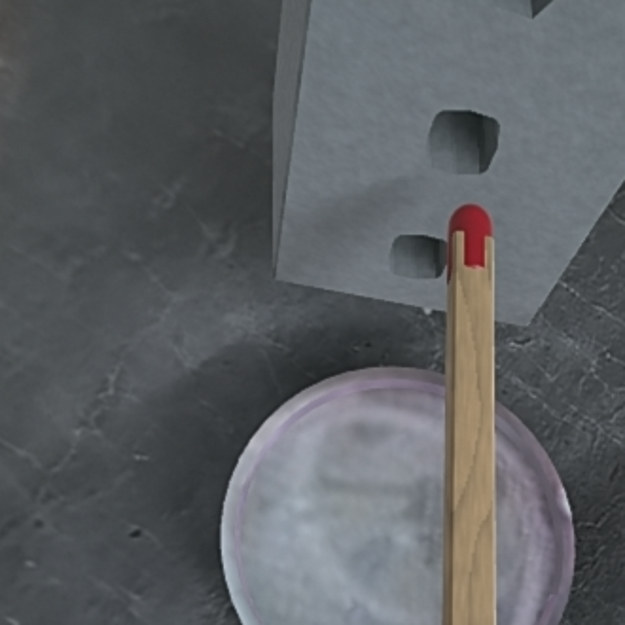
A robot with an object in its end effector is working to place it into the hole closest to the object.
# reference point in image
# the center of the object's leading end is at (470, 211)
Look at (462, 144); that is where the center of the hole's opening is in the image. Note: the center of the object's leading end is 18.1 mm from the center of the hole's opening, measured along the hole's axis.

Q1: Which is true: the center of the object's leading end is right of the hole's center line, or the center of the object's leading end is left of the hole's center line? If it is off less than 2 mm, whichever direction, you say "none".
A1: none
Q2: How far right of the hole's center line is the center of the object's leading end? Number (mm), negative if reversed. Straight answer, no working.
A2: +0.5
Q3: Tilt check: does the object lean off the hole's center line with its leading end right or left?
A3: Right
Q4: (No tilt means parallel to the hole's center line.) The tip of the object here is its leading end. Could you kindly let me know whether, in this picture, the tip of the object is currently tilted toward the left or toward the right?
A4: The tip is tilted toward the right.
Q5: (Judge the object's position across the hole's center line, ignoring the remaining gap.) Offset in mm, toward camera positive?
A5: 4.2 mm
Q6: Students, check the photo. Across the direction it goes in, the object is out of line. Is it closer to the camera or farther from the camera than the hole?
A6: Closer
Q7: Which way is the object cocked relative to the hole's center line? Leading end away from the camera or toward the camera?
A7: Away
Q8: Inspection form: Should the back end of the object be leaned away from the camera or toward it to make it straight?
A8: The back end should be leaned 2° away from the camera.
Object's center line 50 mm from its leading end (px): (468, 493)
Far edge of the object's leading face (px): (471, 225)
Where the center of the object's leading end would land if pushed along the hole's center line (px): (463, 121)
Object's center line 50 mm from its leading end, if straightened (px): (490, 497)
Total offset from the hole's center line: 4.3 mm
